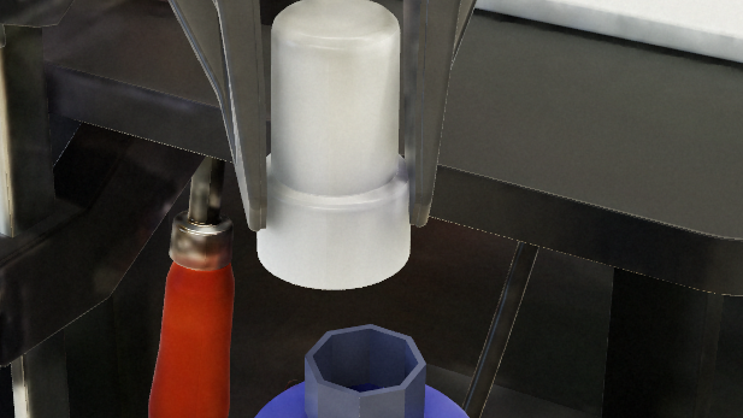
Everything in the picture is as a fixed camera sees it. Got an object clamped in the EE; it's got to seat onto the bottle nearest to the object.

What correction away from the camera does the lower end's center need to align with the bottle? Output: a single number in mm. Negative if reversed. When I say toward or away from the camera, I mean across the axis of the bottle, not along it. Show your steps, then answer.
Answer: Lower end at x=333, y=251, bottle at x=365, y=359
Gap along the axis ≈ 25.3 mm
Pushed straight on, it lands at x=332, y=358
Its miss has a component of 0.3 px away from the camera
Scale that way ≈ 3.09 px/mm
Offset = 0.3 / 3.09 = 0.1 mm
=> -0.1
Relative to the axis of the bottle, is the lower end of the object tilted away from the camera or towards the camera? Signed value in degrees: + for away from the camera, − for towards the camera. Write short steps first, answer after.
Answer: If it were straight, the object would be seen about 56° from end-on
It's seen about 60° from end-on
Its upper end leans 60 - 56 = 4° away from the camera, so its lower end points towards the camera
=> -4
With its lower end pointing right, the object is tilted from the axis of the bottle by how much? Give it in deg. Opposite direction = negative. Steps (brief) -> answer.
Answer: Lower end at x=333, y=251
30 mm back along its center line: x=333, y=107
If it were straight, that would be at x=334, y=112
The difference has a component of 1.3 px left
At about 5.54 px/mm, that's 1.3 / 5.54 = 0.2 mm
Its upper end leans asin(0.2 / 30) = 0° that way
=> 0
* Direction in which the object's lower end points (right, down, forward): [-0.01, 0.88, 0.48]
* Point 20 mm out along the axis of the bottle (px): x=366, y=275
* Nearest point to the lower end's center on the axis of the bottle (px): x=367, y=252
